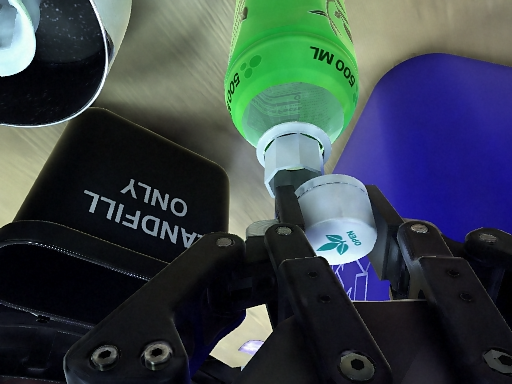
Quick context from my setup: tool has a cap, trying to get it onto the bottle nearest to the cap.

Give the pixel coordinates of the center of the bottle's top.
x=295, y=184

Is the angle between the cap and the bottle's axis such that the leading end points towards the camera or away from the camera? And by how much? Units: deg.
away, 1°

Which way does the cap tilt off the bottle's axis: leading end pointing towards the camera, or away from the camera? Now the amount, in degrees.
away, 1°

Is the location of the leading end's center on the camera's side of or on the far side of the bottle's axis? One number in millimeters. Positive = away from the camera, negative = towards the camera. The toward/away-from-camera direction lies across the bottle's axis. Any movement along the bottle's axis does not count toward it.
2.6

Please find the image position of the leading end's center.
x=328, y=199

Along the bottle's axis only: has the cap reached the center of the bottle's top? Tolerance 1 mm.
no

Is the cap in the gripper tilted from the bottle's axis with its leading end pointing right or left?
left

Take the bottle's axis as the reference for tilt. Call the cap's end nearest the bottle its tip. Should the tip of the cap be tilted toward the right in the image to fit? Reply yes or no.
yes

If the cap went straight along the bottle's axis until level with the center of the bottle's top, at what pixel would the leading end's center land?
x=327, y=186

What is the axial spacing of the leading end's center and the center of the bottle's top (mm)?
6.8 mm
